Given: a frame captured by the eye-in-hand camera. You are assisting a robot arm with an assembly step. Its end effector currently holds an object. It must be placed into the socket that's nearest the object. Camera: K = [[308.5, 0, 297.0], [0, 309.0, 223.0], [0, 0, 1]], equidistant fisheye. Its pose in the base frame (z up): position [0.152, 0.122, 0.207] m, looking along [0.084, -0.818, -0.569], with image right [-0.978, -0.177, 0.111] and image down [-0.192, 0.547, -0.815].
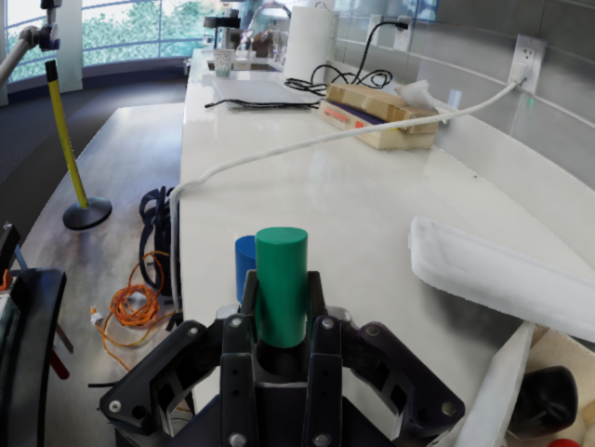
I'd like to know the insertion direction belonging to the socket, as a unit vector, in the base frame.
[0.00, 0.00, -1.00]
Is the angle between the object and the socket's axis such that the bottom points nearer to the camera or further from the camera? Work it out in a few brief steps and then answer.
If it were straight, the object would be seen about 35° from end-on
It's seen about 53° from end-on
Its tail end leans 53 - 35 = 18° further from the camera, so its bottom points nearer to the camera
Answer: Nearer
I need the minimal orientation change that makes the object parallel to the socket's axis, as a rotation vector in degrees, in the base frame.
[-17, -9, 0]
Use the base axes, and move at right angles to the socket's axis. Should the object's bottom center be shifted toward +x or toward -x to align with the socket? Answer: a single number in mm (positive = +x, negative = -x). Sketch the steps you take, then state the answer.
Move to the right ≈ 0.8 mm, along [-1.00, -0.09, 0.00]
Move further from the camera ≈ -4.0 mm, along [0.09, -1.00, 0.00]
x: 0.8 × -1.0 + -4.0 × 0.09 = -1.2 mm
Answer: -1.2
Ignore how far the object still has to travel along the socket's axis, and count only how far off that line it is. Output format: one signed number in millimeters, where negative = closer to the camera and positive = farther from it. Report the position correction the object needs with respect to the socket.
-4.0
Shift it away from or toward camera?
Toward
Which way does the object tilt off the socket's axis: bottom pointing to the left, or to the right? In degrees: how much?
Right, 7 deg
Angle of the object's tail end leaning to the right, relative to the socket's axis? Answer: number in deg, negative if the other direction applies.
-7
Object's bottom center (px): (283, 333)
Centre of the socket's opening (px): (281, 353)
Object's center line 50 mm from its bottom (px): (282, 257)
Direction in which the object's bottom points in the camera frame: [-0.01, 0.96, 0.28]
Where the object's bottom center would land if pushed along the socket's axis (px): (281, 347)
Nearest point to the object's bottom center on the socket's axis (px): (283, 339)
